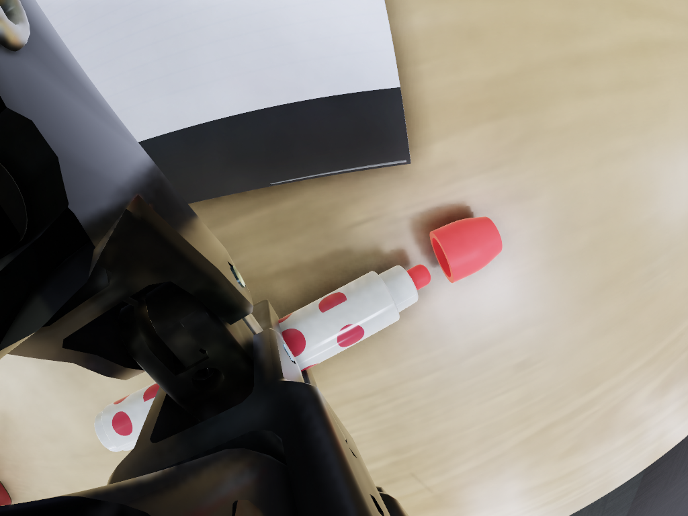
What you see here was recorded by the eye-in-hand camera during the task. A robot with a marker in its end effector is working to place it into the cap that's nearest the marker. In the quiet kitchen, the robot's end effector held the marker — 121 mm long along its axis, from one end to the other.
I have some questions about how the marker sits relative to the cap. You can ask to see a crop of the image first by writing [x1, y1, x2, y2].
[270, 170, 510, 410]
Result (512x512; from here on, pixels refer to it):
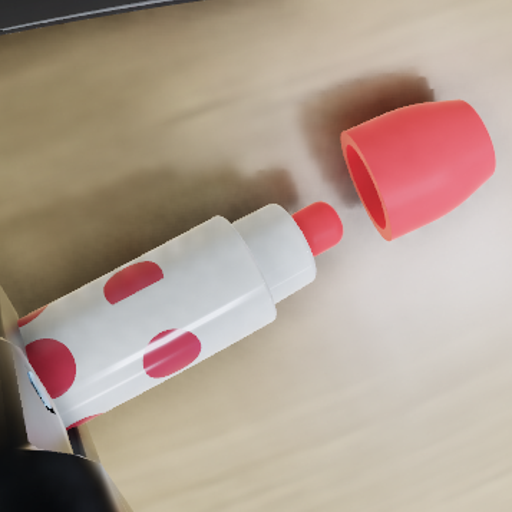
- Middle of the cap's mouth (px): [365, 187]
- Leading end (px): [335, 217]
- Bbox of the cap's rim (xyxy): [346, 144, 385, 228]
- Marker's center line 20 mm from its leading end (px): [216, 284]
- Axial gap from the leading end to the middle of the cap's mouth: 6 mm
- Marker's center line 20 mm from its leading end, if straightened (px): [209, 272]
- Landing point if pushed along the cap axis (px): [371, 201]
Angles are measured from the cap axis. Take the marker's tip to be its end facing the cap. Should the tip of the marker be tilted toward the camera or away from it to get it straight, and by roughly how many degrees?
Toward the camera, 11°
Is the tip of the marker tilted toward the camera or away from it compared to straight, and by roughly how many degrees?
Away from the camera, 11°
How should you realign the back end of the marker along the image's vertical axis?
Tilt it up
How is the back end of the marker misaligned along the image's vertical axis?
Tilted down
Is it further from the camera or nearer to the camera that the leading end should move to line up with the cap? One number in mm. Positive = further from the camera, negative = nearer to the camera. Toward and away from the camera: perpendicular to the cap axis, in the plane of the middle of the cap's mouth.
0
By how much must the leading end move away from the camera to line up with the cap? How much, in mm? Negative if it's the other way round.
0
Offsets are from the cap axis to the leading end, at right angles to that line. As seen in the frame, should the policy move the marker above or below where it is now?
Above
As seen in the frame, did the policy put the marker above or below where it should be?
Below
